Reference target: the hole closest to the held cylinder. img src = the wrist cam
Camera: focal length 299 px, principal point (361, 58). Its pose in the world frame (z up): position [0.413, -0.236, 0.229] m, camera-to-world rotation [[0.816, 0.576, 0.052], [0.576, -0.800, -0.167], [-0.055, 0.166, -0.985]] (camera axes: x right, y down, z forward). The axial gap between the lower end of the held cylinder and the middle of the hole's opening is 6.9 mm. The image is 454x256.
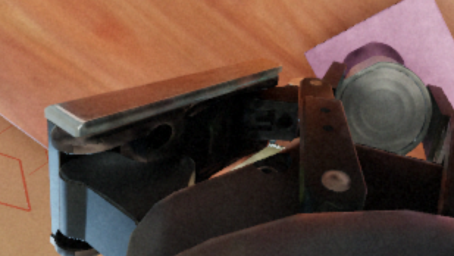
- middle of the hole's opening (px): (373, 74)
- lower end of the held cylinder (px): (377, 88)
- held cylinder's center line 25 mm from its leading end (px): (379, 95)
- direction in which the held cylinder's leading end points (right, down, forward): [0.02, -0.06, 1.00]
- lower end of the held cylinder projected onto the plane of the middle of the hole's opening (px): (377, 85)
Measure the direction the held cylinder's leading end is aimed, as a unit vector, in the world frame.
[0.04, -0.11, -0.99]
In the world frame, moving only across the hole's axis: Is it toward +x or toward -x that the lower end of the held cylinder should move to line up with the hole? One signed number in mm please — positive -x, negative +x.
+6.6
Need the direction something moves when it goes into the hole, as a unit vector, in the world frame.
[0.00, 0.00, -1.00]
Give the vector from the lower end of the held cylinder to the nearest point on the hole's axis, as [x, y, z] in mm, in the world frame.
[-6.6, 4.6, 0.0]
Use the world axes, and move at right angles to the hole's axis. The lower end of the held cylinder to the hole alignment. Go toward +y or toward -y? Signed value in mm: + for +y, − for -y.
+4.6
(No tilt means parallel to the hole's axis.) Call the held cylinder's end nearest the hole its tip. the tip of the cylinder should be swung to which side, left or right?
right
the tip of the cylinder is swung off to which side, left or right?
left
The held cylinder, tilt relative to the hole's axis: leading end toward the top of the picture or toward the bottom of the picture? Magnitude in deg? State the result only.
6° down
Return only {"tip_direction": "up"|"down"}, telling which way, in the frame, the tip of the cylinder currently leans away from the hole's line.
{"tip_direction": "down"}
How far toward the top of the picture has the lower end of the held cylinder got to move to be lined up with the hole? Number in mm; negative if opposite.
+7.5
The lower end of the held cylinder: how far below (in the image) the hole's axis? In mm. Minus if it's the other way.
+7.5
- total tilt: 7°
